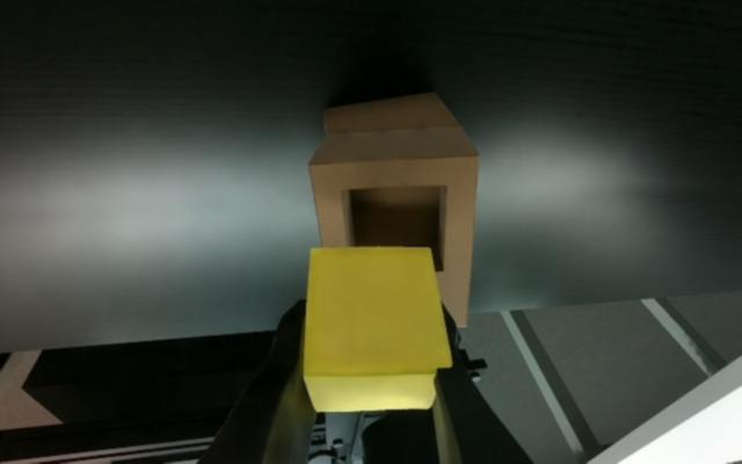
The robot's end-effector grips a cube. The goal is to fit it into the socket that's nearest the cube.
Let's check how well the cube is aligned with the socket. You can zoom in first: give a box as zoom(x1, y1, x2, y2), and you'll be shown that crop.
zoom(220, 144, 540, 464)
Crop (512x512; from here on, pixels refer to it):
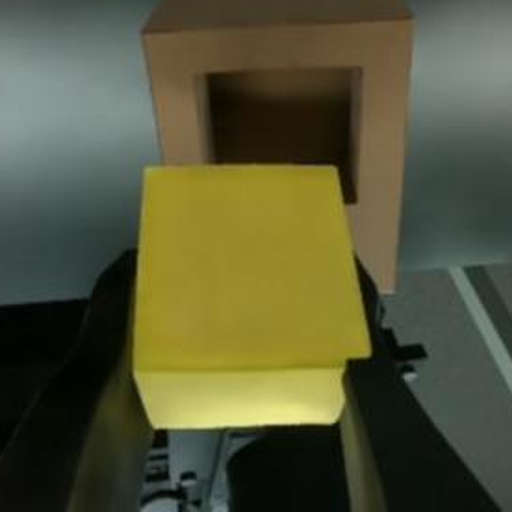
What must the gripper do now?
Tilt the cube's tail end 5° left and 22° towards the camera, pivoting on its leading end. Turn it 6° counterclockwise, as seen from its tail end. Shift the cube 7.8 mm right. Then slide it straight in.
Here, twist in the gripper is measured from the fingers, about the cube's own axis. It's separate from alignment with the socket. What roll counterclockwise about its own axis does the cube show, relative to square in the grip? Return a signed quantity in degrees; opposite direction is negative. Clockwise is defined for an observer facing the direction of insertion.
-5
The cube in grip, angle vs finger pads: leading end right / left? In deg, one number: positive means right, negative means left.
0
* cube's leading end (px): (239, 213)
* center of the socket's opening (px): (279, 142)
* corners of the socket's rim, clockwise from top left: (190, 72), (363, 64), (358, 204), (207, 208)
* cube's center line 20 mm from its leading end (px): (241, 311)
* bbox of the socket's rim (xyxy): [190, 64, 363, 208]
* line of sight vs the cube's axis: 59°
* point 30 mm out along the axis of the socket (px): (278, 219)
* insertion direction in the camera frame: [0.06, -0.49, 0.87]
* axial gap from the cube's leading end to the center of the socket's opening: 27.7 mm
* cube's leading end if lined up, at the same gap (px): (278, 212)
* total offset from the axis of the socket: 7.9 mm
